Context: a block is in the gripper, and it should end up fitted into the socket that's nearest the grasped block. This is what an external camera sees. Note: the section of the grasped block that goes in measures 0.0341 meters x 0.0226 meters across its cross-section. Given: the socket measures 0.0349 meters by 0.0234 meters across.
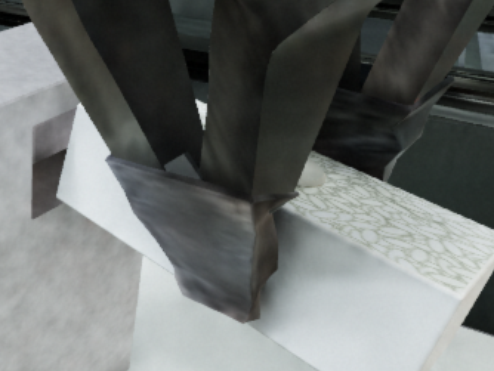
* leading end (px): [114, 139]
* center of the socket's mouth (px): [88, 147]
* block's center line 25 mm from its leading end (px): [208, 189]
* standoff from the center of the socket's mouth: 1.3 mm
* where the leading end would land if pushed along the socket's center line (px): [110, 137]
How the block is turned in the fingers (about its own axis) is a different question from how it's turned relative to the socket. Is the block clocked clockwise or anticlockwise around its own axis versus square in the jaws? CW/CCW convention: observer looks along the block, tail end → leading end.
clockwise
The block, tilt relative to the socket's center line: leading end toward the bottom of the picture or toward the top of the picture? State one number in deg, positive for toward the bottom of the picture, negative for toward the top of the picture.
-2.3
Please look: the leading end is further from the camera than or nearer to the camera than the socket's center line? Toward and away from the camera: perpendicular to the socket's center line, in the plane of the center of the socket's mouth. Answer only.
further
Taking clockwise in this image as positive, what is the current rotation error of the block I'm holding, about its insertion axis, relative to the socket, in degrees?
+11.7°
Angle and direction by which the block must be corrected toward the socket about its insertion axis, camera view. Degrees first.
11.7° counterclockwise
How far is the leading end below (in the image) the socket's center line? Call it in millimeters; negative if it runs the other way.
-4.2
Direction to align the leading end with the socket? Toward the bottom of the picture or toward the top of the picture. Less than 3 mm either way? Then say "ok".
down
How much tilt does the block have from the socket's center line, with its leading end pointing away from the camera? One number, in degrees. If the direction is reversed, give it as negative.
-1.7
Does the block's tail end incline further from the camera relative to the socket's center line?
yes
